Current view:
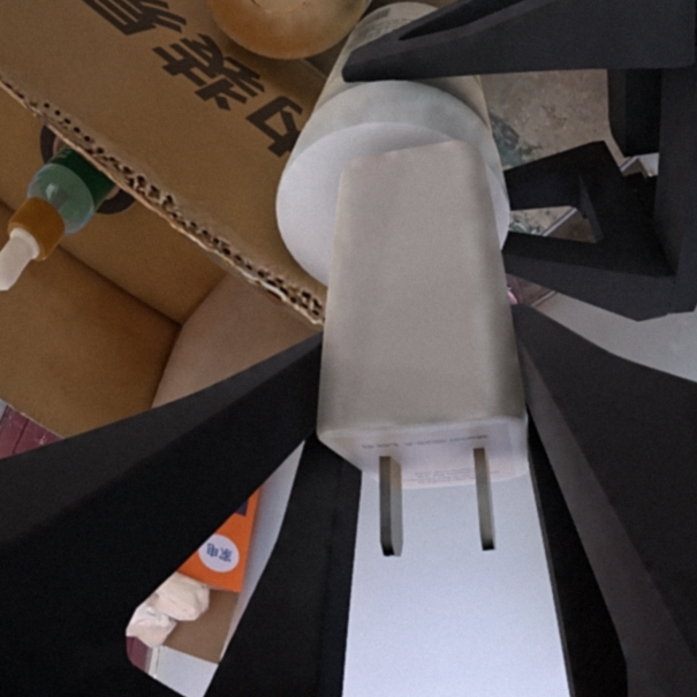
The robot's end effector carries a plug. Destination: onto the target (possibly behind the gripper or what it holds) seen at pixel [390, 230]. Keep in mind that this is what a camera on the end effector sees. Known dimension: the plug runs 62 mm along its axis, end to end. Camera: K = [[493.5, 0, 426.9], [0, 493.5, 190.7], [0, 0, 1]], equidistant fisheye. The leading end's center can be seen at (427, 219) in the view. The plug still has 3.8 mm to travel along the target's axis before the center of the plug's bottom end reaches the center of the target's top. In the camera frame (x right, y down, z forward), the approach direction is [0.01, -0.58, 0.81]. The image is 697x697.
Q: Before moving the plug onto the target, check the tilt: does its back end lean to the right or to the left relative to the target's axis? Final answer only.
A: right

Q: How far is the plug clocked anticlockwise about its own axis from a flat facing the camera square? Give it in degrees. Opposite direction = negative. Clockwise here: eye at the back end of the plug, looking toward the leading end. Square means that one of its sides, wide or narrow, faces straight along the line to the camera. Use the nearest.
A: 9

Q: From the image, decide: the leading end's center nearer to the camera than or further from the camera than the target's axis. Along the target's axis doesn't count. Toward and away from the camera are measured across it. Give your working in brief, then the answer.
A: Leading end at (427, 219), target at (390, 230)
Gap along the axis ≈ 3.8 mm
Pushed straight on, it lands at (427, 208)
Its miss has a component of 24.6 px nearer to the camera
Scale that way ≈ 3.71 px/mm
Offset = 24.6 / 3.71 = 6.6 mm
So: nearer

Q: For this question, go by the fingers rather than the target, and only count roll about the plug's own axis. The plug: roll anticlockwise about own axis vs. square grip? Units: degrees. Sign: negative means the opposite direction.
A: 1

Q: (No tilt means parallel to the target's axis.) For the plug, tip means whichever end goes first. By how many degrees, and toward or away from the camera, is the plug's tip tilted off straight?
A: 9 degrees, toward the camera.

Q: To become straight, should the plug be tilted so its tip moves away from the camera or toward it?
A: It should be tilted so its tip moves away from the camera.

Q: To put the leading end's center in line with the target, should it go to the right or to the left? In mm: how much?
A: left, 7.3 mm

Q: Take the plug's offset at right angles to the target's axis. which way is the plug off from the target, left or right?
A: right

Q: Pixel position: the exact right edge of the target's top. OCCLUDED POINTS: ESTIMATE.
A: (507, 236)

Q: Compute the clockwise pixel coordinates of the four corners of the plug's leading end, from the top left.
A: (333, 158), (480, 132), (499, 266), (388, 282)

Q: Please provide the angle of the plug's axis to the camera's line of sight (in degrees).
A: 48 degrees

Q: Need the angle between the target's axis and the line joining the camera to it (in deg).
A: 41 degrees

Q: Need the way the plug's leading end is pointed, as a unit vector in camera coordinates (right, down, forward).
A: [-0.04, -0.71, 0.71]
